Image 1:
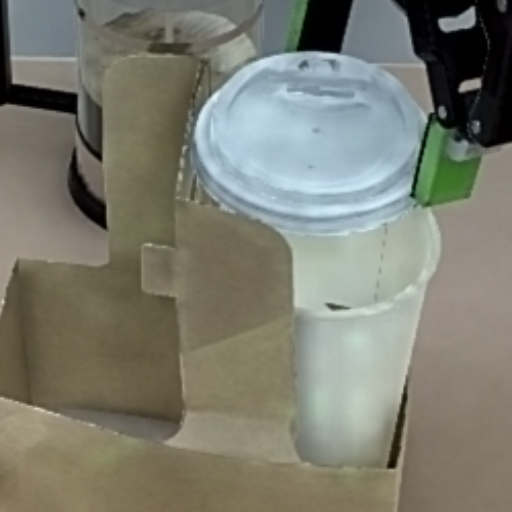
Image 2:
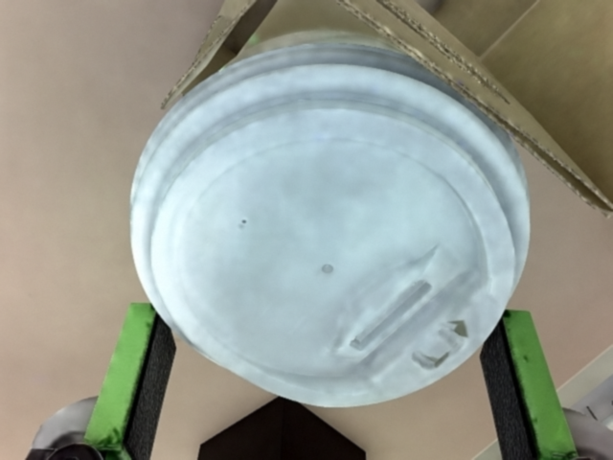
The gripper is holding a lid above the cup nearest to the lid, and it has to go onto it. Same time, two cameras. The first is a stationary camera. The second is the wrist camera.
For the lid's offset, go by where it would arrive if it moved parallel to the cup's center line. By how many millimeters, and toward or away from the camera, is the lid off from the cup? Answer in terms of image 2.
7.7 mm toward the camera.
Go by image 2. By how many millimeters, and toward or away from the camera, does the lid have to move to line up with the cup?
7.7 mm away from the camera.
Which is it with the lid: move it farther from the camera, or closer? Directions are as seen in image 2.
Move it farther from the camera, 7.7 mm.
